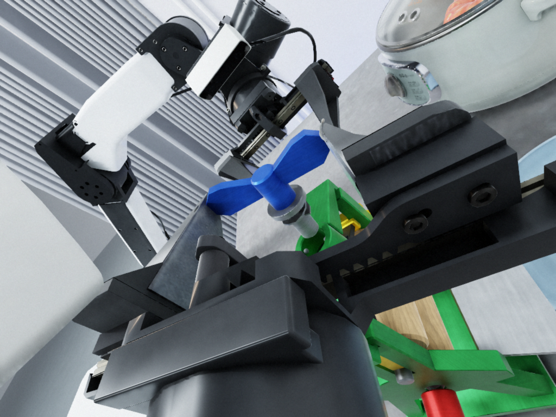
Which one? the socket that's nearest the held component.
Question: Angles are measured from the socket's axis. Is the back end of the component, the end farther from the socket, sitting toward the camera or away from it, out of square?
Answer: Toward the camera
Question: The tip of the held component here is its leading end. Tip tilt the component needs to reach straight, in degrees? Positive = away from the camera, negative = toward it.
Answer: -5.4°
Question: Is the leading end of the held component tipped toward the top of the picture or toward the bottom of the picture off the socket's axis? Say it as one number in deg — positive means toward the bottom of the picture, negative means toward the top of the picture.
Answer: +10.5
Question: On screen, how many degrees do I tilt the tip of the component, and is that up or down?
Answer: 10.5°, up
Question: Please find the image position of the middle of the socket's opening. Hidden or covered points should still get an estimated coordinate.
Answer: (312, 242)
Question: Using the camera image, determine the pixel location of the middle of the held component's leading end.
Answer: (311, 231)
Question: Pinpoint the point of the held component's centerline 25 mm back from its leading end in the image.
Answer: (289, 206)
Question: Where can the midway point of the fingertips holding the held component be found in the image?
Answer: (265, 168)
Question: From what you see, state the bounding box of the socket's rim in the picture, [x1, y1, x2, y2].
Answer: [300, 228, 324, 257]
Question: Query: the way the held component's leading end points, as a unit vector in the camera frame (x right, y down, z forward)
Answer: [0.56, 0.62, 0.55]
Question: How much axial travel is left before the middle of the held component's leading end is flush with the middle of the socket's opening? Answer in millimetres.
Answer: 5 mm
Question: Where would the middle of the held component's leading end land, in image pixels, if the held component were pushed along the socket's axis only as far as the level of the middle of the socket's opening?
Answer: (317, 235)
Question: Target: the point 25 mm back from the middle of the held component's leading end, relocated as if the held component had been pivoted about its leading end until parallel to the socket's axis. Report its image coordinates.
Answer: (282, 211)
